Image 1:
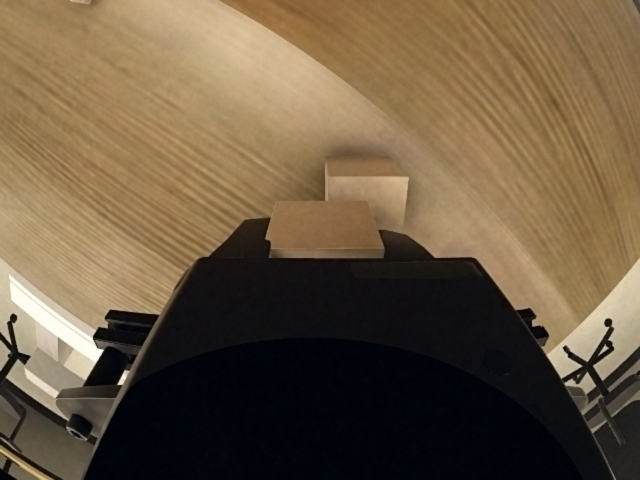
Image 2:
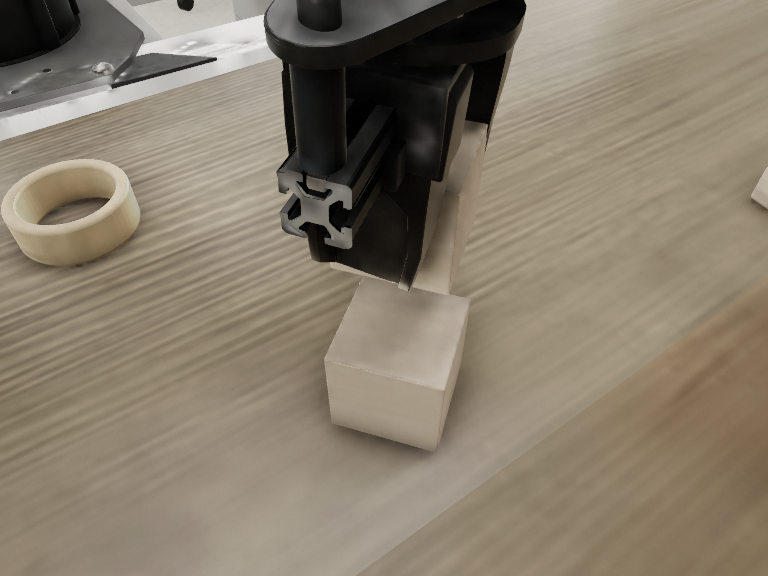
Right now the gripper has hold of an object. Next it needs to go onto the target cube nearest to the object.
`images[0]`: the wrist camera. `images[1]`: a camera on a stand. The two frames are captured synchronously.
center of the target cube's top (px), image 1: [367, 213]
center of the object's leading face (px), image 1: [321, 240]
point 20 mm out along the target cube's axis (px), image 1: [377, 241]
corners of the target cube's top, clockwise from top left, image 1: [327, 176], [409, 176], [401, 247], [327, 248]
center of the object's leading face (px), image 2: [405, 242]
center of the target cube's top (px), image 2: [400, 327]
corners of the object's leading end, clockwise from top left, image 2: [370, 197], [475, 218], [448, 296], [330, 268]
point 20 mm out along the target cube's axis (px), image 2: [402, 268]
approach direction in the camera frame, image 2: [0.00, 0.68, 0.73]
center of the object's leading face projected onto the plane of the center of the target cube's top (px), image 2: [404, 275]
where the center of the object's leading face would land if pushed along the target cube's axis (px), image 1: [320, 224]
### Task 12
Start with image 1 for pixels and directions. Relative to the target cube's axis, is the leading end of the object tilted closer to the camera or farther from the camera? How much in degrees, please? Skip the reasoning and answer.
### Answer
closer, 0.1 degrees
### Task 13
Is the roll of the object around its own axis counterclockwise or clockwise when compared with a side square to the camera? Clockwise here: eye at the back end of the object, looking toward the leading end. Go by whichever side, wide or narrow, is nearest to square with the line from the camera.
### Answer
clockwise
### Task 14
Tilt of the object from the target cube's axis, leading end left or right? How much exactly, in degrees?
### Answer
right, 0.5 degrees
